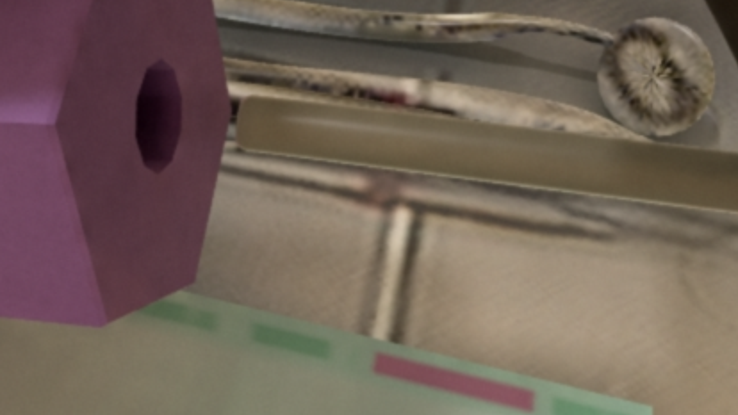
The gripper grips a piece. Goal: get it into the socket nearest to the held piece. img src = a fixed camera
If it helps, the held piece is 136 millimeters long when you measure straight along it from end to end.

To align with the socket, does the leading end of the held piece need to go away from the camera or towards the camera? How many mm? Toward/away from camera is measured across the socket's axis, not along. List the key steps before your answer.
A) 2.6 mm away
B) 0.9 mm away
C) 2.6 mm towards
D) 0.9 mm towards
Leading end at (240, 121), socket at (159, 116)
Gap along the axis ≈ 7.2 mm
Pushed straight in, it lands at (170, 118)
Its miss has a component of 10.4 px away from the camera
Scale that way ≈ 4.07 px/mm
Offset = 10.4 / 4.07 = 2.6 mm
So: C
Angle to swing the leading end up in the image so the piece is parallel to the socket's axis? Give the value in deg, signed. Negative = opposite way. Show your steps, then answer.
Leading end at (240, 121)
30 mm back along its center line: (559, 161)
If it were straight, that would be at (564, 134)
The difference has a component of 28.0 px down in the image
At about 11.16 px/mm, that's 28.0 / 11.16 = 2.5 mm
Its back end leans asin(2.5 / 30) = 5° that way, so its leading end points up in the image
So: -5
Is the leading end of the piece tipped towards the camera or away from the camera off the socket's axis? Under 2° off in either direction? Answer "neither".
towards
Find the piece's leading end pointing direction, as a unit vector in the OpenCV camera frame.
[-0.98, -0.12, 0.13]
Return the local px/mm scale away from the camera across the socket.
4.2
